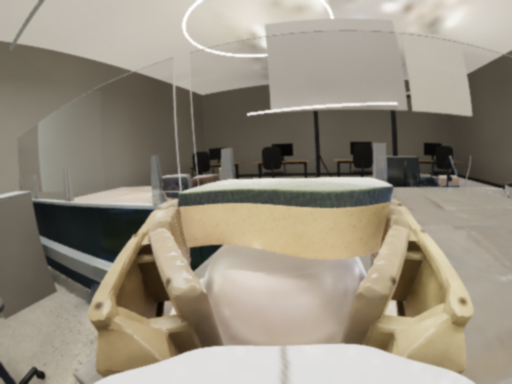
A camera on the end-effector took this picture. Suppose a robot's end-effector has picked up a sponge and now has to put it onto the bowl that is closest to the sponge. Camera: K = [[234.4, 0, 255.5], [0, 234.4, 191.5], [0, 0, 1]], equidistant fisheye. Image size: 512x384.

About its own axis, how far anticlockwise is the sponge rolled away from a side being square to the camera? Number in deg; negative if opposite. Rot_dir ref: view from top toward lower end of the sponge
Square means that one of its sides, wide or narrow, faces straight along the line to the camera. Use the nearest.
-15
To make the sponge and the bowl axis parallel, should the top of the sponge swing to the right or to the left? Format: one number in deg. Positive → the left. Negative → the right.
0
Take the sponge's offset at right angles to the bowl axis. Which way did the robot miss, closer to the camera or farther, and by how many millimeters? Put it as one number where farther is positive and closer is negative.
+9 mm
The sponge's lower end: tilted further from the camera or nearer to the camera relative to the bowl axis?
Nearer
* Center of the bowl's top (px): (284, 247)
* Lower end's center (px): (283, 233)
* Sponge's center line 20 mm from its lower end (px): (282, 200)
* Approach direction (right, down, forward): [0.05, 0.99, 0.16]
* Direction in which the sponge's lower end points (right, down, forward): [0.06, 0.99, 0.12]
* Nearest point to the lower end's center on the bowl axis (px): (284, 238)
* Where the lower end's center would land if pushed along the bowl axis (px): (283, 242)
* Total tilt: 3°
